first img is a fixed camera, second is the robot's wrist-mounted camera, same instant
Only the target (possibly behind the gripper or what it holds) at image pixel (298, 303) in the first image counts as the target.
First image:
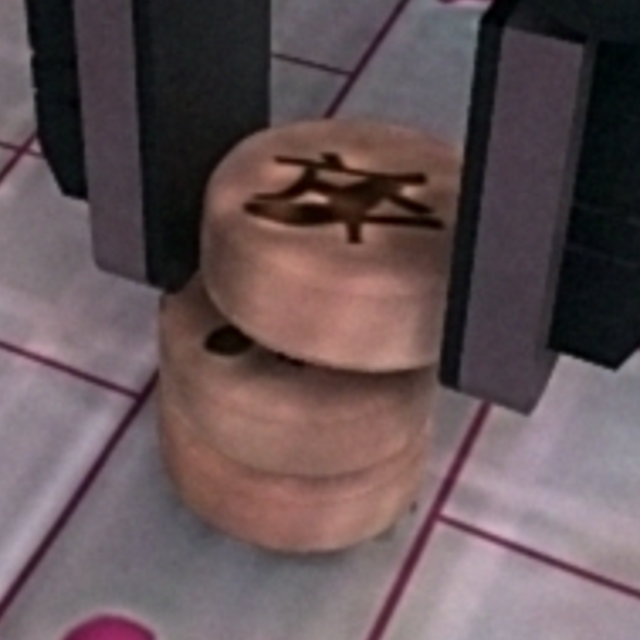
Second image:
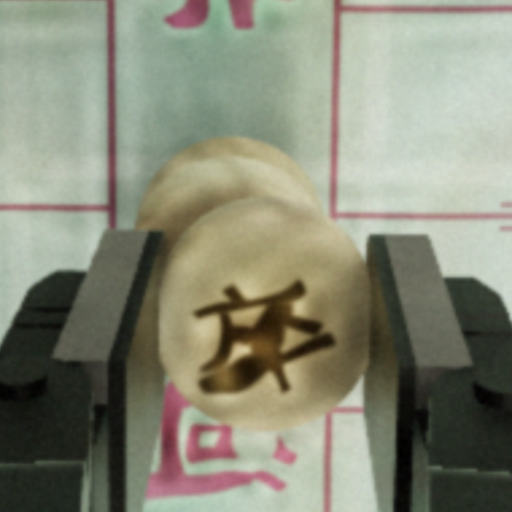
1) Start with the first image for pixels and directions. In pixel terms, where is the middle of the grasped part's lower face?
[347, 285]

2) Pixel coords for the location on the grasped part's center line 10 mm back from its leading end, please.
[358, 189]

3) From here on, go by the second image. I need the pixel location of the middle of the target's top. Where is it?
[228, 278]

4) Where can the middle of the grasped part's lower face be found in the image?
[265, 299]

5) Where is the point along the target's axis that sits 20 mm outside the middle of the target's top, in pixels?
[223, 355]

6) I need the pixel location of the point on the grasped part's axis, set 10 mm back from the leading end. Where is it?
[264, 324]

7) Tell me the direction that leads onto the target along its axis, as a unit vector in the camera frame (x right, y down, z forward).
[-0.01, -0.20, 0.98]

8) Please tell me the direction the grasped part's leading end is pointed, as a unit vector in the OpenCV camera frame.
[0.00, -0.04, 1.00]

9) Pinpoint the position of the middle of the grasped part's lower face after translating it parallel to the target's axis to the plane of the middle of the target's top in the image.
[265, 282]

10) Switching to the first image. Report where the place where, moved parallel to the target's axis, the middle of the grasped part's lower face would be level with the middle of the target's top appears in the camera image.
[345, 323]

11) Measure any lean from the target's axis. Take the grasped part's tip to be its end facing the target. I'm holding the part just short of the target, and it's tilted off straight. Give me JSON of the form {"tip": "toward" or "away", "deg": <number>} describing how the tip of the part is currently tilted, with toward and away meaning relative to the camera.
{"tip": "toward", "deg": 9}

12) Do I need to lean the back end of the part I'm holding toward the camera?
Yes.

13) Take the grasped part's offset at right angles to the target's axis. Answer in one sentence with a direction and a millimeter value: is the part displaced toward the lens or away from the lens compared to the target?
It is displaced 2.0 mm toward the lens.

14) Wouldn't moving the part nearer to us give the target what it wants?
No

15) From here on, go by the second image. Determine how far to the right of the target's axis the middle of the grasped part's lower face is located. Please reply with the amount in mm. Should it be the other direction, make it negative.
4.5

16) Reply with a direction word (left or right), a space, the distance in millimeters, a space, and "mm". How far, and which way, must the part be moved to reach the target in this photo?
left 4.5 mm
